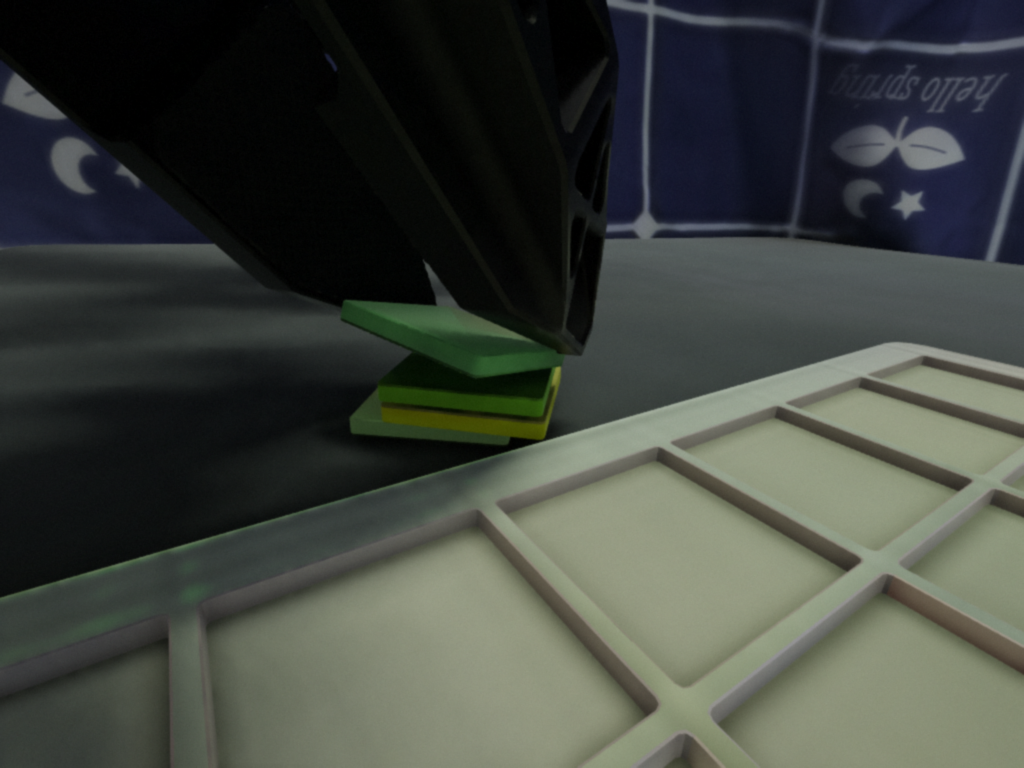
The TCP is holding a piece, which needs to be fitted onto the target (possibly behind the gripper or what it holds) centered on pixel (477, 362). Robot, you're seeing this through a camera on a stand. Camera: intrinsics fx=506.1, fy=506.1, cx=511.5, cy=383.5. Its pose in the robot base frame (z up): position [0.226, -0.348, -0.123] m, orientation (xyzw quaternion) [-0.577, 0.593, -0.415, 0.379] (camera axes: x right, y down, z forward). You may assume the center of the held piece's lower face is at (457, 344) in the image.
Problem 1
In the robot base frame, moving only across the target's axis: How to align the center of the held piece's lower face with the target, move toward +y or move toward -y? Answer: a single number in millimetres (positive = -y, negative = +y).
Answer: 3.2
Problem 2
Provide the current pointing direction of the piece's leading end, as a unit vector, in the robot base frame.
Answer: [-0.10, 0.23, -0.97]
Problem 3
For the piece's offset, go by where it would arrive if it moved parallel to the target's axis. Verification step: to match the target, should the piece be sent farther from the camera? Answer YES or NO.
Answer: YES
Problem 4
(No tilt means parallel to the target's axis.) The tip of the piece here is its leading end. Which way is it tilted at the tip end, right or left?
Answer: left
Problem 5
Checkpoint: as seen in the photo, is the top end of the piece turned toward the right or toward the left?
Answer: right
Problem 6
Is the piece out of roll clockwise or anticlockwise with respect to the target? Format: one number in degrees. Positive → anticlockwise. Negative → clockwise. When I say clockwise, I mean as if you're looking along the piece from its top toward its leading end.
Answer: -23
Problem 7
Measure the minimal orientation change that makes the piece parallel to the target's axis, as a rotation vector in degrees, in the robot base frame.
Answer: [-13, -6, 0]
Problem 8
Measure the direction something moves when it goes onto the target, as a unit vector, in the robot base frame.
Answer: [0.00, 0.00, -1.00]
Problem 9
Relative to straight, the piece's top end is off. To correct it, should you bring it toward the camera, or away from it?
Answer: toward
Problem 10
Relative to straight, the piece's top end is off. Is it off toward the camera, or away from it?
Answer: away
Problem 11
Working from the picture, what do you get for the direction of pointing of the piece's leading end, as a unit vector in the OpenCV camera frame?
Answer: [-0.25, 0.93, 0.25]
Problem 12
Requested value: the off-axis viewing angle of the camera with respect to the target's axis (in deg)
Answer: 71
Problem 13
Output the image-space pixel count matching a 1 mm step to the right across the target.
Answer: 5.6
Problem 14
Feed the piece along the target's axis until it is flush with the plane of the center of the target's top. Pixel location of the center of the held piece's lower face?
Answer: (457, 374)
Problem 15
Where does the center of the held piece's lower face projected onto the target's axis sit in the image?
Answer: (477, 334)
